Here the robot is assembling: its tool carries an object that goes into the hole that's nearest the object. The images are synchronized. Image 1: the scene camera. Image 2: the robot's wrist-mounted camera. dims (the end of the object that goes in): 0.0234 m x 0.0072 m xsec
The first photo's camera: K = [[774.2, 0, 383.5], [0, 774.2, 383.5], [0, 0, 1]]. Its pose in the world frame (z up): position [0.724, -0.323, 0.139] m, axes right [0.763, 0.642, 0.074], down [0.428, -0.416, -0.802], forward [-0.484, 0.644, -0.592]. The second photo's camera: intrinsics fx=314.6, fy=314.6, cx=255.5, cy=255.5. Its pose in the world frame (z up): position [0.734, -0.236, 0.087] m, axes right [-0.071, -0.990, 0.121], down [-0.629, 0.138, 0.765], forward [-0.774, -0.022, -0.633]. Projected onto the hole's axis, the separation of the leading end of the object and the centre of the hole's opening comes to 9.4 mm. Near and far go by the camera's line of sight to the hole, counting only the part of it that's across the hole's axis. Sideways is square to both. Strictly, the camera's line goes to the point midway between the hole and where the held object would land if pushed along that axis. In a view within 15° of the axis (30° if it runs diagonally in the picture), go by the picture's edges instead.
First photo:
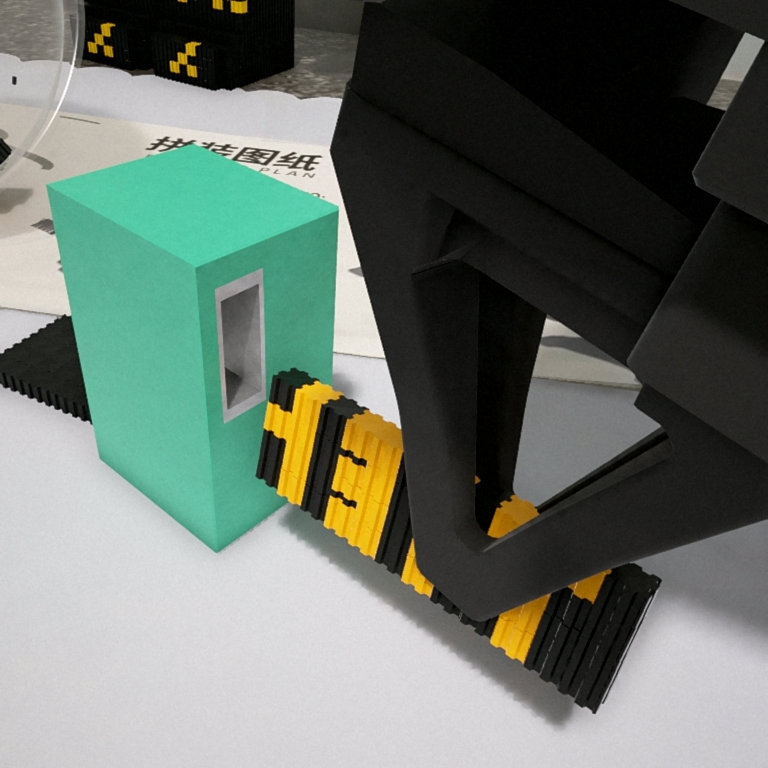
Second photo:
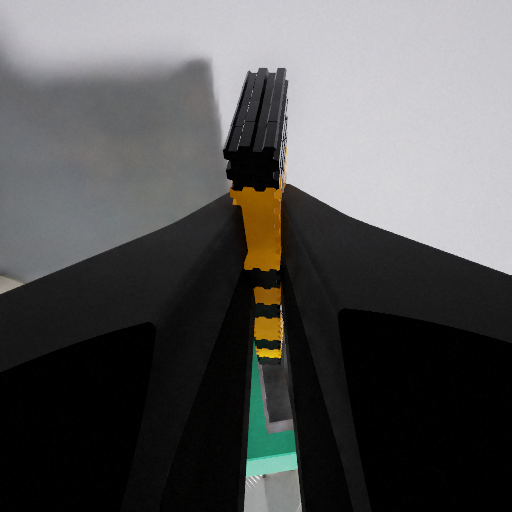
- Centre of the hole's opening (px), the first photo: (242, 348)
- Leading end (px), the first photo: (273, 421)
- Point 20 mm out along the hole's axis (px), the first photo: (316, 393)
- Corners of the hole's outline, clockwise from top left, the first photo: (220, 300), (259, 283), (261, 390), (227, 410)
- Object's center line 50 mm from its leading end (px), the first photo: (479, 554)
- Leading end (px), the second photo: (272, 331)
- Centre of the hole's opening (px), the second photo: (277, 378)
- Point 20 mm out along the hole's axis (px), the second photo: (275, 355)
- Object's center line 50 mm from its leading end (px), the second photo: (268, 229)
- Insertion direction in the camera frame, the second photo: [0.07, 0.63, 0.77]
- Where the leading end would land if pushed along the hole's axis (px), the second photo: (273, 342)
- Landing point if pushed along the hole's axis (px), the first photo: (241, 401)
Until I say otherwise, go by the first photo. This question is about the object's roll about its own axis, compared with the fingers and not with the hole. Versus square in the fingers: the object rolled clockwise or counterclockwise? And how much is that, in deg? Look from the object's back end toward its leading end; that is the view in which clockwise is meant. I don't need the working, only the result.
Clockwise, 5.9 degrees
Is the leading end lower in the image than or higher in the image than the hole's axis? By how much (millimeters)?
Lower, 9.0 mm
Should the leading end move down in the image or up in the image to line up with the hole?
Up
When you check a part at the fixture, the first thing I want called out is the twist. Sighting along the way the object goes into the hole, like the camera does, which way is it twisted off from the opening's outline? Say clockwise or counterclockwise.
clockwise
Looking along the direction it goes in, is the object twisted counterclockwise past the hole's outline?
No.
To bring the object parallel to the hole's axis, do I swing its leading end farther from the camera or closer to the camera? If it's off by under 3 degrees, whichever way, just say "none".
none
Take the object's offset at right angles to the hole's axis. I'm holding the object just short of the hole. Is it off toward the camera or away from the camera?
It's off away from the camera.
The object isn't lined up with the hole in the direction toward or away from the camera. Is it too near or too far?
Too far
